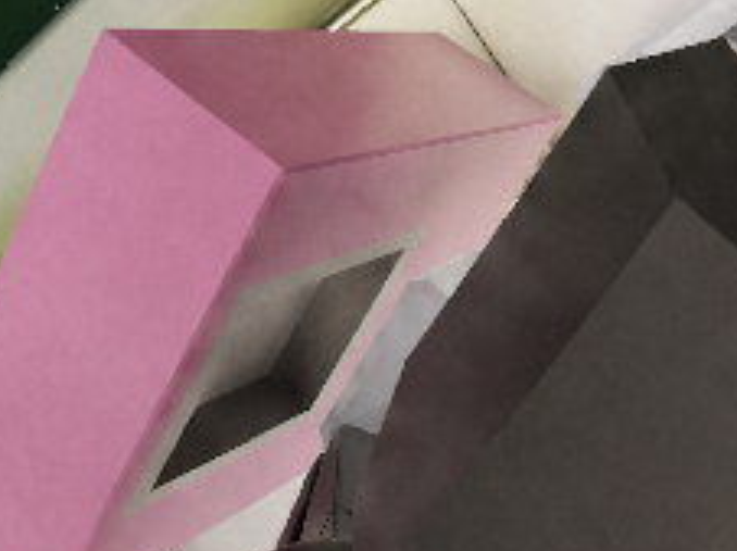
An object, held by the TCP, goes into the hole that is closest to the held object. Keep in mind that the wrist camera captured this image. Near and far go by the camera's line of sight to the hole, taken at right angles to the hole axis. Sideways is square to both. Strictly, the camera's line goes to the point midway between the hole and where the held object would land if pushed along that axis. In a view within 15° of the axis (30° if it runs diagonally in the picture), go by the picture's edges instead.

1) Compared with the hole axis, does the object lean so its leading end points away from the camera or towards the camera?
Away
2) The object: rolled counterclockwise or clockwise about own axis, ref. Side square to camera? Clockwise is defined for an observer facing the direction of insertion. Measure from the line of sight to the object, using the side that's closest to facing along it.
Counterclockwise
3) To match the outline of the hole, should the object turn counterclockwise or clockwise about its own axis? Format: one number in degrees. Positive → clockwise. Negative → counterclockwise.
10
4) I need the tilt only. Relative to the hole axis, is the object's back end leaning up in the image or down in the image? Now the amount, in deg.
Down, 5°
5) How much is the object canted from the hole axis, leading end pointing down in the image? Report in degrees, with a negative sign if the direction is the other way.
-5
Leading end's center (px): (449, 311)
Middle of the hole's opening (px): (285, 363)
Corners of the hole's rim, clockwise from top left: (252, 302), (406, 247), (310, 409), (149, 492)
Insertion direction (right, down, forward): [-0.77, -0.52, 0.37]
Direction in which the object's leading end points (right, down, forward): [-0.71, -0.58, 0.41]
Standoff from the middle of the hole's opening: 14.8 mm
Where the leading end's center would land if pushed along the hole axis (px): (378, 258)
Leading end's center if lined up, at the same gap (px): (356, 421)
